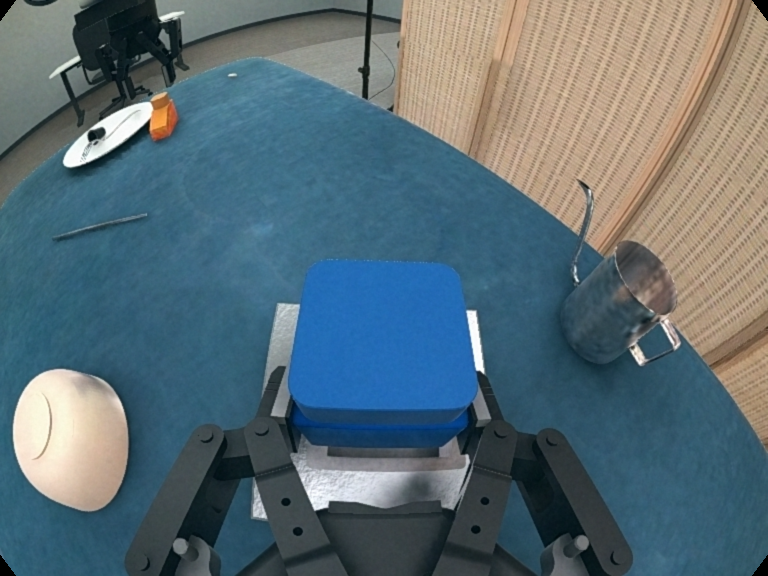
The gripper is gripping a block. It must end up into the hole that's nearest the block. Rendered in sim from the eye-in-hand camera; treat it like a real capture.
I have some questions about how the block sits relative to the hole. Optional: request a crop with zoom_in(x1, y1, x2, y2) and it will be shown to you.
zoom_in(220, 250, 530, 560)
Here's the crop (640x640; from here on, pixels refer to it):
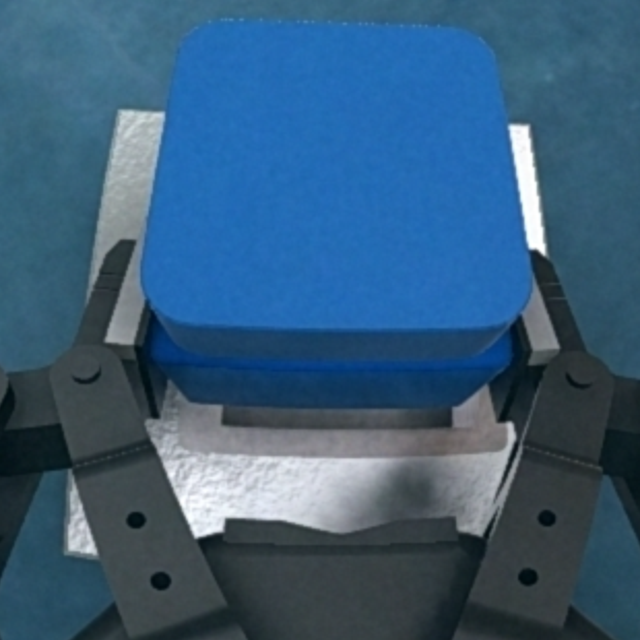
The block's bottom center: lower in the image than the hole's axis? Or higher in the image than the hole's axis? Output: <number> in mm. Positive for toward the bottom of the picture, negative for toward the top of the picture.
-3.8
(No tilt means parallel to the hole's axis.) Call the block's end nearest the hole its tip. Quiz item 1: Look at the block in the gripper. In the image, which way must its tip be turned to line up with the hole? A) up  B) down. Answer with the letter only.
A
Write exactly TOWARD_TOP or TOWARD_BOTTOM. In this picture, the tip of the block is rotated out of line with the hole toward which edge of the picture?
TOWARD_BOTTOM
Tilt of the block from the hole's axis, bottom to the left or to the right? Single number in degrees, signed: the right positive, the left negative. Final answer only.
0.5
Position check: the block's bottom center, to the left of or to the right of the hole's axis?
left
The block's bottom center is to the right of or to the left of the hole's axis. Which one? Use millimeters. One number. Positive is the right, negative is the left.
-5.0
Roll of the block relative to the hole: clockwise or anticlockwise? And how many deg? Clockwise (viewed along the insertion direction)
0.1° anticlockwise
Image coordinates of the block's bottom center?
(326, 280)
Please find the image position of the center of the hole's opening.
(345, 301)
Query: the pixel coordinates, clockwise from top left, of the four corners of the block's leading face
(208, 164), (445, 170), (465, 406), (184, 402)
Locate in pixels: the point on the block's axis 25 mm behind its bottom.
(330, 237)
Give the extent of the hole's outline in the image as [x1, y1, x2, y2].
[207, 179, 479, 426]
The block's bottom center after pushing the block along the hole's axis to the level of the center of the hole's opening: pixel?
(325, 286)
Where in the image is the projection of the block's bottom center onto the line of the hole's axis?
(347, 296)
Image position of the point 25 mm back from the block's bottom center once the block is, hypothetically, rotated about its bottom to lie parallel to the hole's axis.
(331, 248)
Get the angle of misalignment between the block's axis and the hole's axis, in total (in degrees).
5.3
